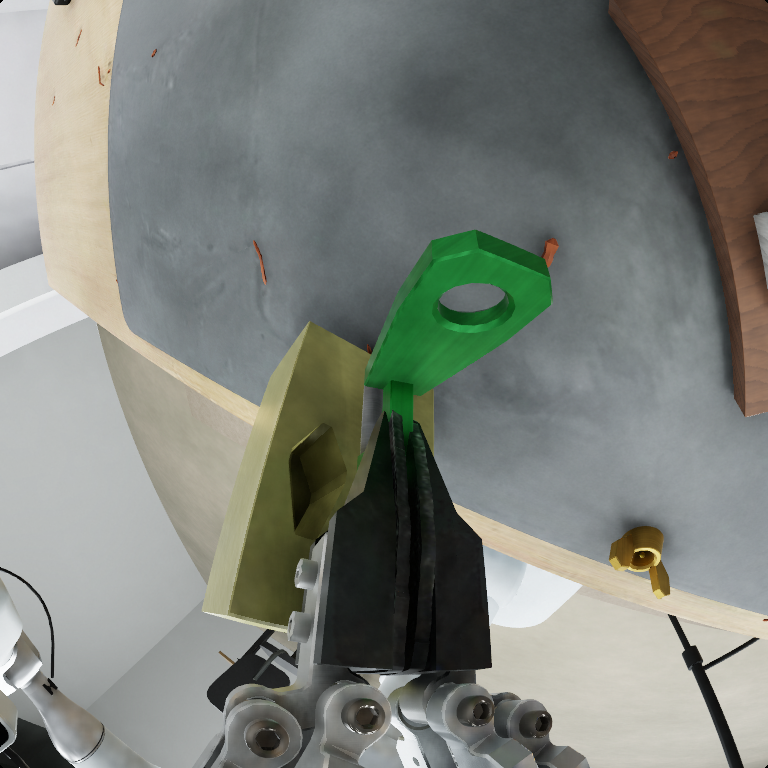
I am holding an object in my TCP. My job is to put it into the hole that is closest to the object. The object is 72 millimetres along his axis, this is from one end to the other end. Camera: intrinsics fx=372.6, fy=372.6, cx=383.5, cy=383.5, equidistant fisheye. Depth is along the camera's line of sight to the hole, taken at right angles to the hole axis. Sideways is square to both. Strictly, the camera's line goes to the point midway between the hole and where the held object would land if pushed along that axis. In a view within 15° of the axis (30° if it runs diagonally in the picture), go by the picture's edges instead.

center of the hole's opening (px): [316, 477]
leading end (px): [369, 418]
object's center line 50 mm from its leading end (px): [449, 339]
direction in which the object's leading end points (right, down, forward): [-0.34, 0.38, 0.86]
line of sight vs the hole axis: 32.9 degrees
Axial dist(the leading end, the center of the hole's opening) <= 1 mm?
no
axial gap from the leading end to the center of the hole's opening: 1.06 cm
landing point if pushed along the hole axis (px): [351, 433]
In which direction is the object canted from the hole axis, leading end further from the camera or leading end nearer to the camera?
further
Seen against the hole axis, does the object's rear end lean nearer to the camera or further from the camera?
nearer
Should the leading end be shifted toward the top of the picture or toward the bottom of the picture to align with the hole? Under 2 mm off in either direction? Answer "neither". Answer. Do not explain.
down
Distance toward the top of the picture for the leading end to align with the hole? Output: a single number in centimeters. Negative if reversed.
-0.42
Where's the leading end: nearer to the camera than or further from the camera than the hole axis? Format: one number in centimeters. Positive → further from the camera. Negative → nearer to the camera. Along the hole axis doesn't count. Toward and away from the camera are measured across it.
2.09
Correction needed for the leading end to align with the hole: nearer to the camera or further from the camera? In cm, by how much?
nearer, 2.09 cm
